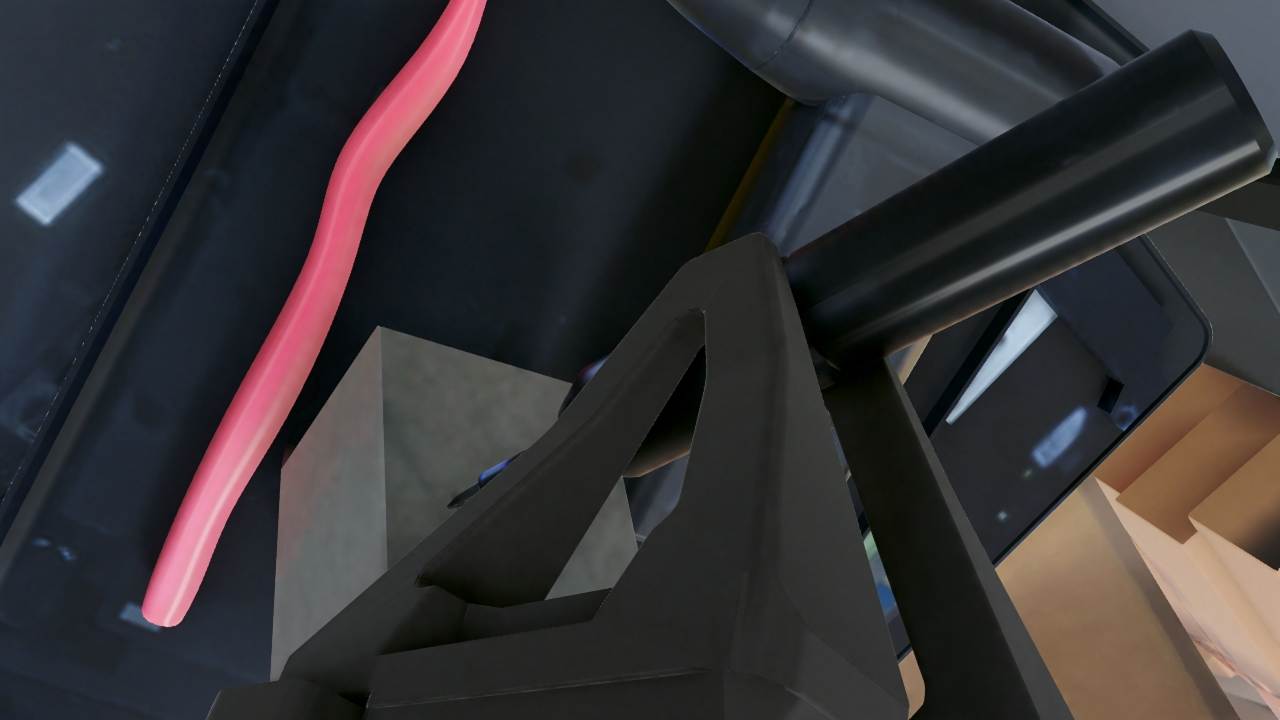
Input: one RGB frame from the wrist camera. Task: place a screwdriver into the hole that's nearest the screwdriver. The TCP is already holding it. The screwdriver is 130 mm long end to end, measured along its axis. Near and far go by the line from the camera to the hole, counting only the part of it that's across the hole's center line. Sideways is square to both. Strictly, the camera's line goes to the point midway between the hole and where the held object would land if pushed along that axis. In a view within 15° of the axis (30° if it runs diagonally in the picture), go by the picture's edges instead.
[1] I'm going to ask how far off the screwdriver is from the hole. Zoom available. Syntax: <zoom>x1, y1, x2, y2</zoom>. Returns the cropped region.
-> <zoom>390, 440, 520, 570</zoom>
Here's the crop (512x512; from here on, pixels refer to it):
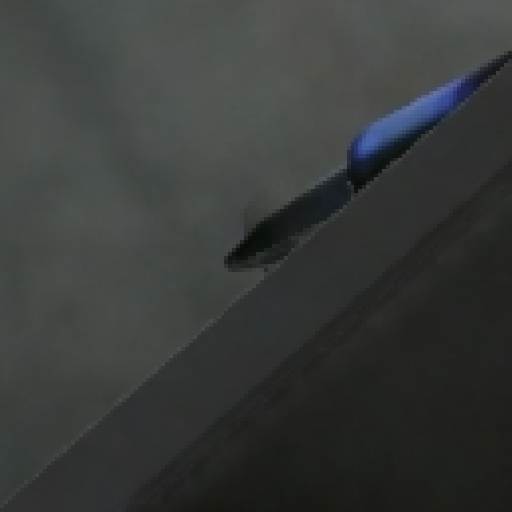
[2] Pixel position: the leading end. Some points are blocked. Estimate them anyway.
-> (232, 263)
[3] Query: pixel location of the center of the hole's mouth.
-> (302, 239)
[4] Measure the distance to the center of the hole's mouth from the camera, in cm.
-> 18.6 cm
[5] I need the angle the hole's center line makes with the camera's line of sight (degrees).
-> 45 deg
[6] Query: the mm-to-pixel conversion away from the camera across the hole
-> 16.2
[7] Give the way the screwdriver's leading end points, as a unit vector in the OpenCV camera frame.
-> [-0.76, 0.42, 0.49]
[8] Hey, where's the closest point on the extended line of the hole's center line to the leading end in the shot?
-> (318, 221)
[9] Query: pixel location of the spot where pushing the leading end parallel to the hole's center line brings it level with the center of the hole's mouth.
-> (216, 282)
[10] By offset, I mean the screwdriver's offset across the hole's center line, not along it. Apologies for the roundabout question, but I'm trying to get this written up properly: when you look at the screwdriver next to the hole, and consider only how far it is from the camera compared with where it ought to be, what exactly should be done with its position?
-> Move it farther from the camera
